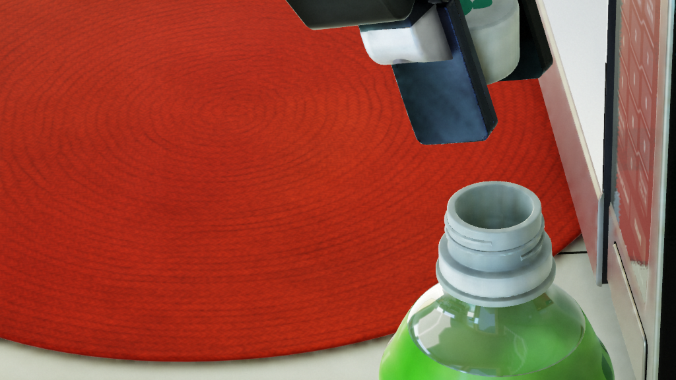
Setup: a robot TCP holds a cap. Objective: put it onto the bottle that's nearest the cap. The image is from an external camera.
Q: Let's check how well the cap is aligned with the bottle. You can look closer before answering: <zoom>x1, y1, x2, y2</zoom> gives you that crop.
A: <zoom>310, 0, 670, 360</zoom>
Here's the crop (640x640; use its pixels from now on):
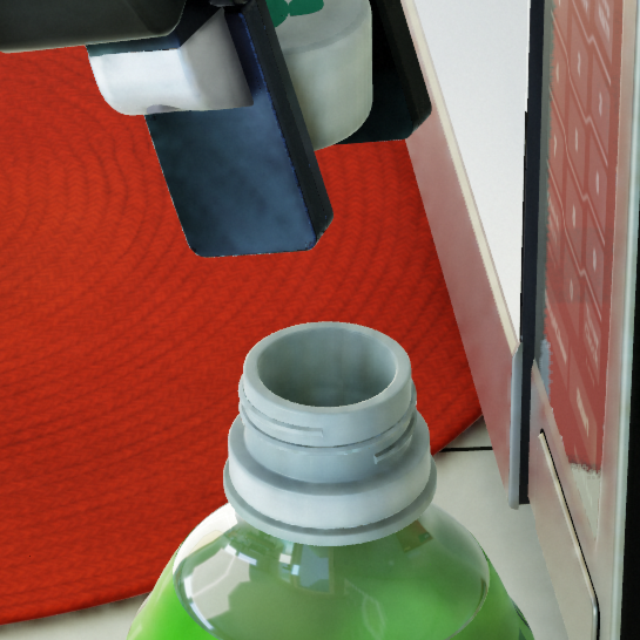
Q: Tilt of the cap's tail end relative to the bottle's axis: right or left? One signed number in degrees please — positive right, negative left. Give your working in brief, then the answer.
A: Lower end at x=269, y=109
10 mm back along its center line: x=268, y=48
If it were straight, that would be at x=268, y=48
The difference has a component of 0.1 px left
At about 6.98 px/mm, that's 0.1 / 6.98 = 0.0 mm
Its tail end leans asin(0.0 / 10) = 0° that way
=> 0
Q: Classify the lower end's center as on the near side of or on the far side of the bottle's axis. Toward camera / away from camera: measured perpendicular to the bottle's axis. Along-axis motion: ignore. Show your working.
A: Lower end at x=269, y=109, bottle at x=327, y=366
Gap along the axis ≈ 43.2 mm
Pushed straight on, it lands at x=272, y=356
Its miss has a component of 10.5 px to the far side
Scale that way ≈ 3.69 px/mm
Offset = 10.5 / 3.69 = 2.8 mm
=> Far side
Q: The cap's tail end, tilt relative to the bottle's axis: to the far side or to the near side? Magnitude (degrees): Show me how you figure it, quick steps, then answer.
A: If it were straight, the cap would be seen about 60° from end-on
It's seen about 60° from end-on
Its tail end leans 60 - 60 = 0°
=> 0°
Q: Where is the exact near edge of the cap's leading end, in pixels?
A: x=269, y=161
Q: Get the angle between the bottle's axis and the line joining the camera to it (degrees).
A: 56°
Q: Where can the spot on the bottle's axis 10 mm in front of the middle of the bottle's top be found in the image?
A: x=326, y=310
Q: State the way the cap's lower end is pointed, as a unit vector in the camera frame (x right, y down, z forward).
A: [0.04, 0.84, 0.55]
